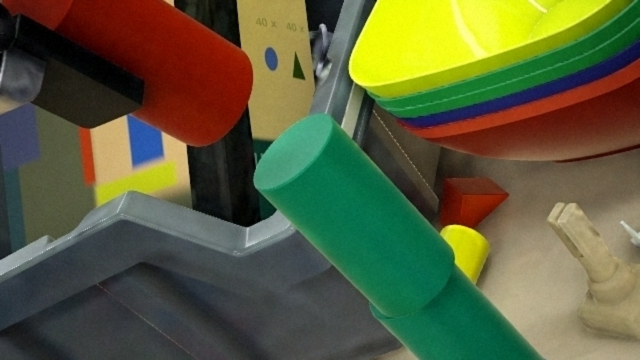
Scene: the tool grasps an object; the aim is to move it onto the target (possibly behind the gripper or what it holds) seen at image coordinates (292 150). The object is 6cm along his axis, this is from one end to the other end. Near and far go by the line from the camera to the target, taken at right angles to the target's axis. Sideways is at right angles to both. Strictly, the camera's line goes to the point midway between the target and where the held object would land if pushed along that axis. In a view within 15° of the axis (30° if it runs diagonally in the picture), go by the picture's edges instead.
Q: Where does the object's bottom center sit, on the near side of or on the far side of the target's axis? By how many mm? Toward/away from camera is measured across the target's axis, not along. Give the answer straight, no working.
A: near side, 4 mm
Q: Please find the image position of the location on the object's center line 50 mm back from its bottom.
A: (68, 13)
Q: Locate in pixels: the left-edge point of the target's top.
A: (254, 187)
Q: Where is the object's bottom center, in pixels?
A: (213, 96)
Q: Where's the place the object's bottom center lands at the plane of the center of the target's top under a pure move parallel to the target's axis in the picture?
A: (283, 167)
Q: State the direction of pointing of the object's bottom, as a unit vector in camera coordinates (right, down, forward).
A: [0.62, 0.34, 0.71]
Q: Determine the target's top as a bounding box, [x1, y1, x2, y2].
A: [252, 112, 332, 190]
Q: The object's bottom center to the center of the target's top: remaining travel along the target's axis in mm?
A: 29 mm
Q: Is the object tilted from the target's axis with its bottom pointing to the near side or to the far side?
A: far side
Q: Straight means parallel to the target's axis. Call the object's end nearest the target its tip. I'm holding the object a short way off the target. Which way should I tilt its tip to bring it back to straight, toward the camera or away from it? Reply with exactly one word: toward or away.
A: toward
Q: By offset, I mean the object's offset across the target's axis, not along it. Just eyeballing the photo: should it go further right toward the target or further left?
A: It should go further right.
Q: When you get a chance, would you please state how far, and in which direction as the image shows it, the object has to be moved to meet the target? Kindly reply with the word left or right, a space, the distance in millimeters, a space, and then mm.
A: right 5 mm
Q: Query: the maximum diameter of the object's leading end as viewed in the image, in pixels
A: 109 px
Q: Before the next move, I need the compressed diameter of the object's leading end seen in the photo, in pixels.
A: 68 px
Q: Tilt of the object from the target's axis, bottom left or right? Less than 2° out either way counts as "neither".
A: right
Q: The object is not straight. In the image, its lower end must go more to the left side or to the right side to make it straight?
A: left
